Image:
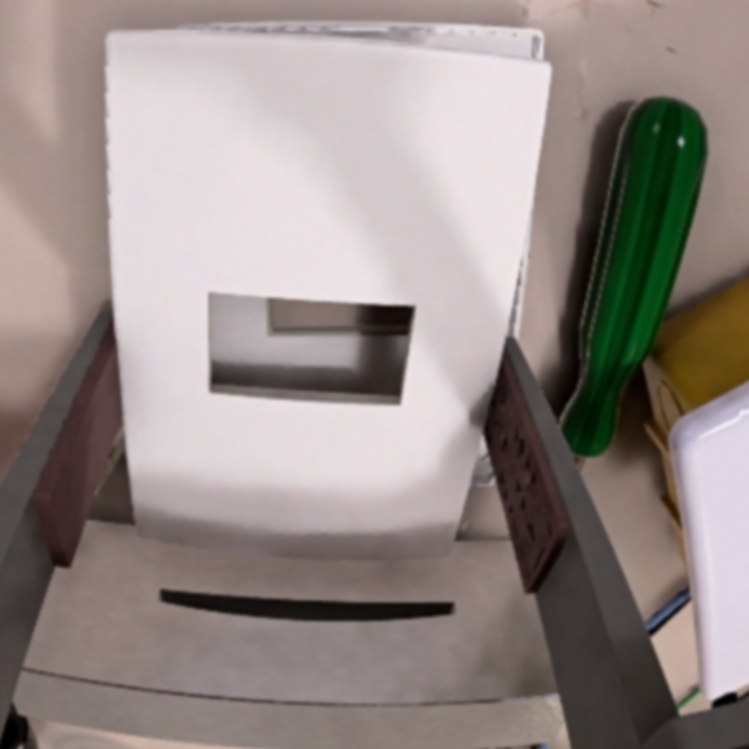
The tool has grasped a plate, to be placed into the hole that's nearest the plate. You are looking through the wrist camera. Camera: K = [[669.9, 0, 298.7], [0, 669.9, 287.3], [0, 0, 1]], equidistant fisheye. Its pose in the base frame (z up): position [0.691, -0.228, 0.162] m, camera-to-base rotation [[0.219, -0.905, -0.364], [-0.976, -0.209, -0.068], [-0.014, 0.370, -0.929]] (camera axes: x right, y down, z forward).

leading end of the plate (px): (293, 551)
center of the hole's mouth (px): (307, 610)
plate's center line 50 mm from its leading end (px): (305, 386)
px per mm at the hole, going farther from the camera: 2.7
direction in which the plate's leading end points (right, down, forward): [-0.06, 0.91, 0.41]
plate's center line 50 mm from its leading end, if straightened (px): (301, 380)
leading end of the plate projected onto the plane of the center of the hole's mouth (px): (290, 603)
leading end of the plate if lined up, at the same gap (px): (311, 558)

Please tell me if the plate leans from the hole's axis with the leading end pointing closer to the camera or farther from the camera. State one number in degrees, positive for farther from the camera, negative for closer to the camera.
+3

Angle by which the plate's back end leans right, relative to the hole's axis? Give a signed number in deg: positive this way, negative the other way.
+1

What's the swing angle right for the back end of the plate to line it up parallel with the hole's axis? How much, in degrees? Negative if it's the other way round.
-1

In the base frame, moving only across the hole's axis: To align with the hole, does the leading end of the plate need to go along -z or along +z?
+z

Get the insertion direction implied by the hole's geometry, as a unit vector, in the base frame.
[-0.98, -0.18, 0.00]

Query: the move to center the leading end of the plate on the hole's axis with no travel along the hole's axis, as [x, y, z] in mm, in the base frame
[0.8, -4.4, 2.2]

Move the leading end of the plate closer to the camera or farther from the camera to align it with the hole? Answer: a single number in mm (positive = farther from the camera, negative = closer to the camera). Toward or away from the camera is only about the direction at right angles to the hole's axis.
-2.1

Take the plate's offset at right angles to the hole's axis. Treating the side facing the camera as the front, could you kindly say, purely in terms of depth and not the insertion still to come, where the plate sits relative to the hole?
Behind it
